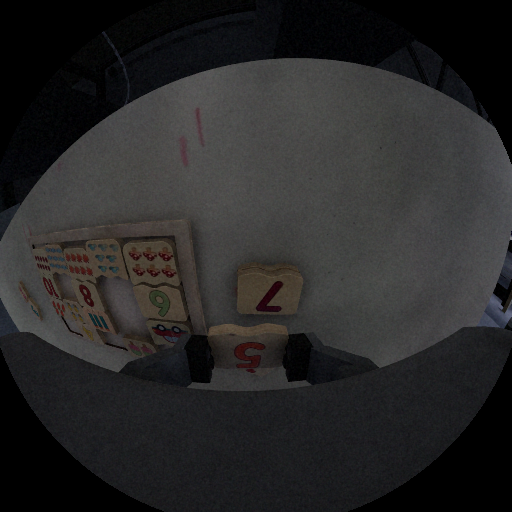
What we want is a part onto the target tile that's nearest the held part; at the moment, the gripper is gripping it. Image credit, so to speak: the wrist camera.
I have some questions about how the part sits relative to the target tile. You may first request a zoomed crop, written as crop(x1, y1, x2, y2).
crop(140, 210, 320, 390)
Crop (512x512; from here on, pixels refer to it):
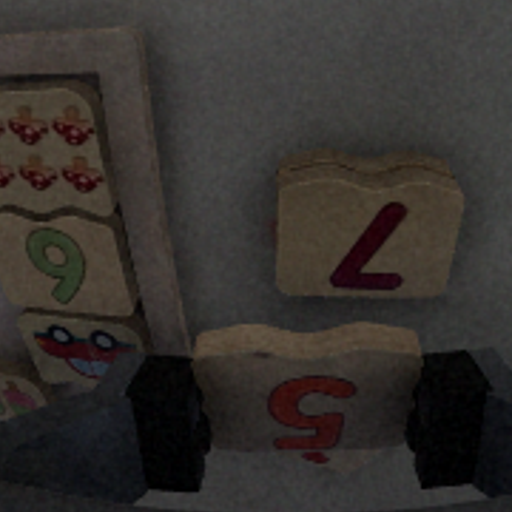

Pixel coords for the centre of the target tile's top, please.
(368, 243)

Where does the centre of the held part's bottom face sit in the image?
(307, 381)

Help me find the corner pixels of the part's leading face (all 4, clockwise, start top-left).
(192, 321), (419, 318), (402, 422), (214, 426)

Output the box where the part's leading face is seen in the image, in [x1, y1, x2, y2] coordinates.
[192, 318, 419, 426]

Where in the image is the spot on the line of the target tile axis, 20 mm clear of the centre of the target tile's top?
(378, 313)

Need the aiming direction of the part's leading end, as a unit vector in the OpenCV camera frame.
[-0.05, -0.38, 0.92]

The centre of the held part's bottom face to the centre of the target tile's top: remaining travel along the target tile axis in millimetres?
24.5 mm

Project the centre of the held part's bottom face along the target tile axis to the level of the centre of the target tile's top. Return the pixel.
(308, 290)

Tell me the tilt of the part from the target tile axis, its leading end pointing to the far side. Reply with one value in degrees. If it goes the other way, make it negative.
1

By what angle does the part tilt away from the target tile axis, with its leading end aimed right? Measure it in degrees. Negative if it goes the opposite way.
-1

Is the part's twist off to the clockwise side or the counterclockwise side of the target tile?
counterclockwise

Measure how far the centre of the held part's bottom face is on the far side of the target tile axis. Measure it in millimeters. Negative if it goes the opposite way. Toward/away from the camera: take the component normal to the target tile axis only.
11.0

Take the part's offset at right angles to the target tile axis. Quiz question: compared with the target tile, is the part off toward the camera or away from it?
Away from it

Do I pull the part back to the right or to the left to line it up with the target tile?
right
